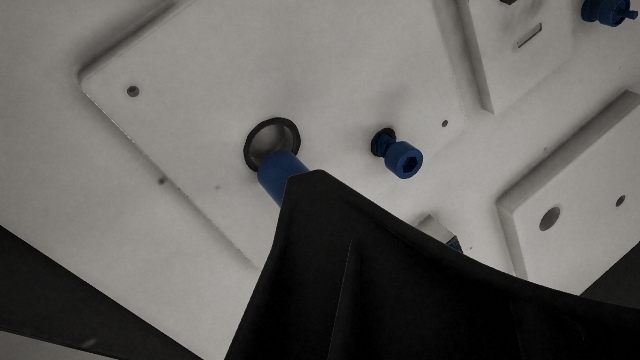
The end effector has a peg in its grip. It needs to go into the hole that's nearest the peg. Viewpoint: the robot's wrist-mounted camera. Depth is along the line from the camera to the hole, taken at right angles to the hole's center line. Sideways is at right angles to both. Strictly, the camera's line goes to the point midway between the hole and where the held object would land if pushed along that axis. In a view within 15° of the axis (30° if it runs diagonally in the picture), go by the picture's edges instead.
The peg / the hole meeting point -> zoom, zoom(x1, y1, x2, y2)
zoom(220, 90, 350, 220)
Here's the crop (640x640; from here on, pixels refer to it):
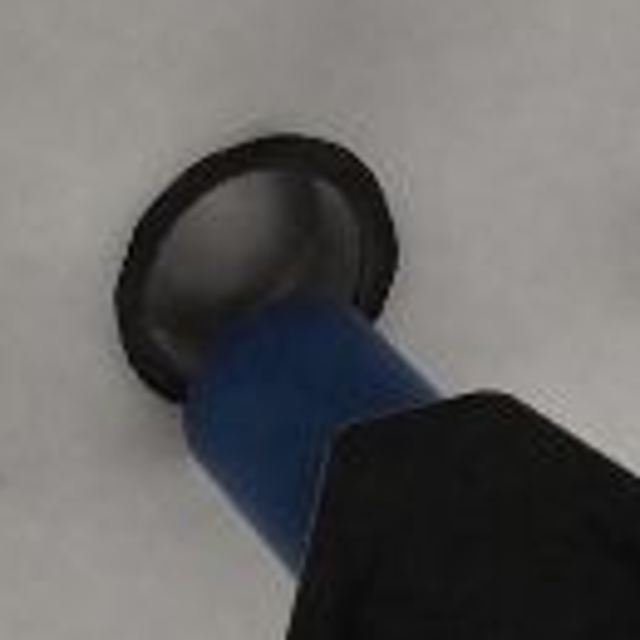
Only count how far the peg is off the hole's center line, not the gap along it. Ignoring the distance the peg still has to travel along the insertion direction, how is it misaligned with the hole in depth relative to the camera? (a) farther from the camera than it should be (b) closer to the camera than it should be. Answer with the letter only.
a
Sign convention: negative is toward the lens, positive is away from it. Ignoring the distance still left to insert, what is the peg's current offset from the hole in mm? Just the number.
5.5
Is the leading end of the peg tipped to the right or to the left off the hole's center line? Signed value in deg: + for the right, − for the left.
-1
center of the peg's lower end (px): [281, 390]
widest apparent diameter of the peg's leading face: 222 px
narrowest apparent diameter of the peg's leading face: 165 px
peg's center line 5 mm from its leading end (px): [313, 425]
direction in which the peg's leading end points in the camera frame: [-0.52, -0.50, 0.69]
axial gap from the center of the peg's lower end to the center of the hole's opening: 4.1 mm
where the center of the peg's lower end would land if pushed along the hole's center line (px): [259, 365]
